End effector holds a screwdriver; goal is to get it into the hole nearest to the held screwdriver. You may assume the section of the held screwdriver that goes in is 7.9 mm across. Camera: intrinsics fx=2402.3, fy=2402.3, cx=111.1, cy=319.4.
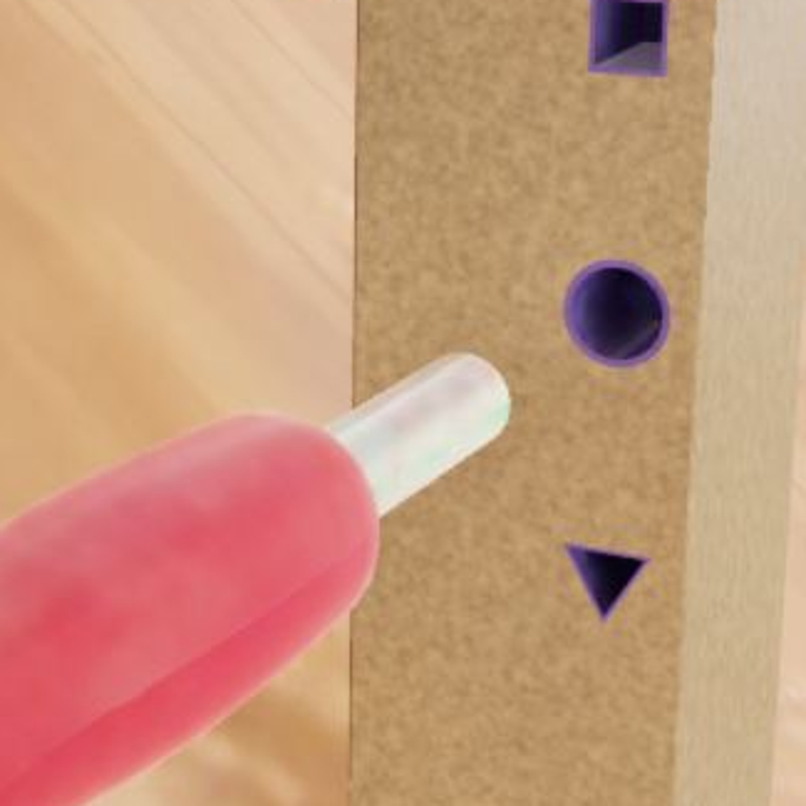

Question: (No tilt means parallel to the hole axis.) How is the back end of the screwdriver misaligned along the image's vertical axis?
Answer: Tilted up
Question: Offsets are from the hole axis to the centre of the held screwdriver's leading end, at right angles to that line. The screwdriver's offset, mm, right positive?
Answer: -1.1 mm
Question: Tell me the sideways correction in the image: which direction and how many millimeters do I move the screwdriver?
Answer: Right, 1.1 mm
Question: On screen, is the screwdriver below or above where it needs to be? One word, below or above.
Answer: above
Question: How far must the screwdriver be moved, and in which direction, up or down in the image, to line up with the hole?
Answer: 1.8 mm down
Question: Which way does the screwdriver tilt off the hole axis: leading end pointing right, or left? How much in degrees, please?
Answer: Right, 1 deg
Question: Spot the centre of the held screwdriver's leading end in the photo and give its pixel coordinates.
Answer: (466, 398)
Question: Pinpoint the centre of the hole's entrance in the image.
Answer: (616, 313)
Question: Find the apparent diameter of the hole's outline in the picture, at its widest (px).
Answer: 96 px
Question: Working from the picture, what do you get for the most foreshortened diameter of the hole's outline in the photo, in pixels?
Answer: 88 px
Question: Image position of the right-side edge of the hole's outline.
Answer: (663, 320)
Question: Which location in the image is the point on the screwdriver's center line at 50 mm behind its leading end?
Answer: (154, 592)
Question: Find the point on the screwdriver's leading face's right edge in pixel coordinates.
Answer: (511, 406)
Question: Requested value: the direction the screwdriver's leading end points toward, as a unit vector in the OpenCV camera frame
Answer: [0.52, -0.22, 0.83]
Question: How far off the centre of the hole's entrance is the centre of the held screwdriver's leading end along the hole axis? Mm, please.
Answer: 34.7 mm
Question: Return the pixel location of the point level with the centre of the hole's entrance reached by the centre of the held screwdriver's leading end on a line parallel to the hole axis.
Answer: (606, 293)
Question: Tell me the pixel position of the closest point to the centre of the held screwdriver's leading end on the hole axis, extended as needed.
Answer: (477, 421)
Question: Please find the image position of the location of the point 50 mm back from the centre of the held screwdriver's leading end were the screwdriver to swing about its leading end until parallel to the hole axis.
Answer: (171, 618)
